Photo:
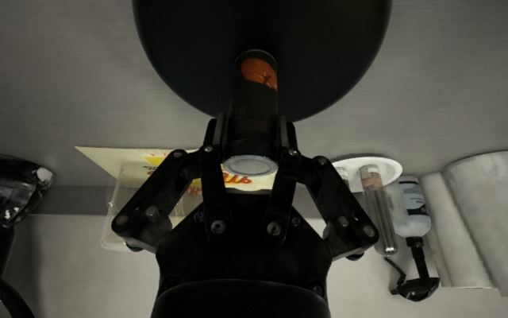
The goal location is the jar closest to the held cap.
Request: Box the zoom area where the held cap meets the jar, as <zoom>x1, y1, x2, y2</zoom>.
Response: <zoom>200, 110, 300, 210</zoom>
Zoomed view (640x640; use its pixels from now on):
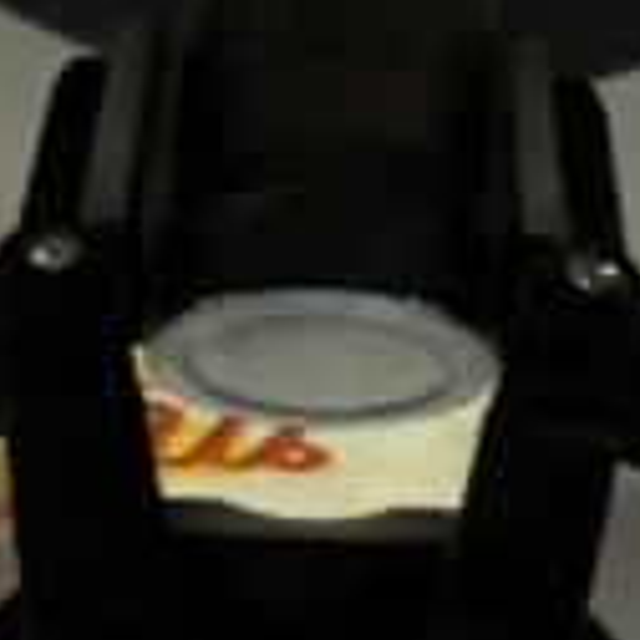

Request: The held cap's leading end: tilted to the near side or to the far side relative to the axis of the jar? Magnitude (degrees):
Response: 6° to the near side

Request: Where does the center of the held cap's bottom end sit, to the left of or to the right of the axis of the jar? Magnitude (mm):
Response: 0.7 mm left

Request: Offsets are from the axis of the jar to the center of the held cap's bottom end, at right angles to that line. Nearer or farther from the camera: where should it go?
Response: farther

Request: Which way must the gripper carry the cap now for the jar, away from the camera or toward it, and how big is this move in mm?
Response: Away from the camera, 2.2 mm.
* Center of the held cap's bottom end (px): [324, 268]
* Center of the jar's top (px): [331, 229]
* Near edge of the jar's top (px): [336, 129]
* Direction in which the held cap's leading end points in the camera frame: [0.02, -0.92, 0.40]
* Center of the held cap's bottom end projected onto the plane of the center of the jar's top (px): [326, 218]
